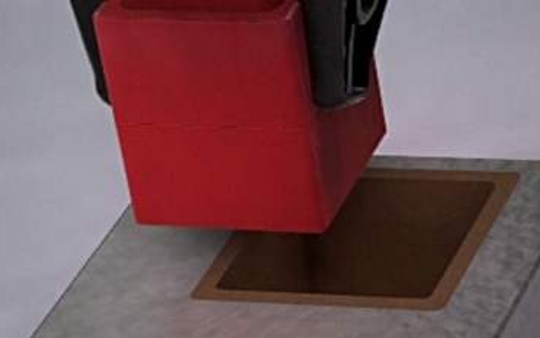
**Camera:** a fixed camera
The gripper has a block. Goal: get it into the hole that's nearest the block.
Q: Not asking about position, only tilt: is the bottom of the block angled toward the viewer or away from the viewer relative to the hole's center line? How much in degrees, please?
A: away, 1°
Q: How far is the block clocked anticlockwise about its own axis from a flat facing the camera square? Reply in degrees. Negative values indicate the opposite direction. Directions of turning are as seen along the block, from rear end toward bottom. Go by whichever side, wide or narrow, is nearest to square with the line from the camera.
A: -25
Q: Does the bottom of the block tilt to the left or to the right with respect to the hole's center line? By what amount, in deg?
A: 0°
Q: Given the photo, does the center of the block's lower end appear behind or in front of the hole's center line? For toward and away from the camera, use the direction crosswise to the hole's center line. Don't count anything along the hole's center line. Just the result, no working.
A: behind
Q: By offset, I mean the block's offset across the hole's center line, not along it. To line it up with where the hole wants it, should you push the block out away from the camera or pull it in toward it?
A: Pull in
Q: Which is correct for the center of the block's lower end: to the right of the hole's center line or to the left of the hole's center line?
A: left
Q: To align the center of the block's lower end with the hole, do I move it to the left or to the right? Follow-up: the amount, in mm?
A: right, 12.9 mm
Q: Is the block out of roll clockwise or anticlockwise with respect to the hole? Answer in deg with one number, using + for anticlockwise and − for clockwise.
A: 0
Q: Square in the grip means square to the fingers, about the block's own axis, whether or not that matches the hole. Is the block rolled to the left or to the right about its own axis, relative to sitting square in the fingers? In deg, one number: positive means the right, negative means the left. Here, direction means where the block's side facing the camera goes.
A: -2
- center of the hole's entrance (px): (357, 234)
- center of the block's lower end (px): (262, 176)
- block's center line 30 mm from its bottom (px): (230, 6)
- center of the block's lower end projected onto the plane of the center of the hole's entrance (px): (270, 220)
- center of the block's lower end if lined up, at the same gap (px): (349, 190)
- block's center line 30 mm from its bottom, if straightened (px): (229, 4)
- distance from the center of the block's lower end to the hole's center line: 16.2 mm
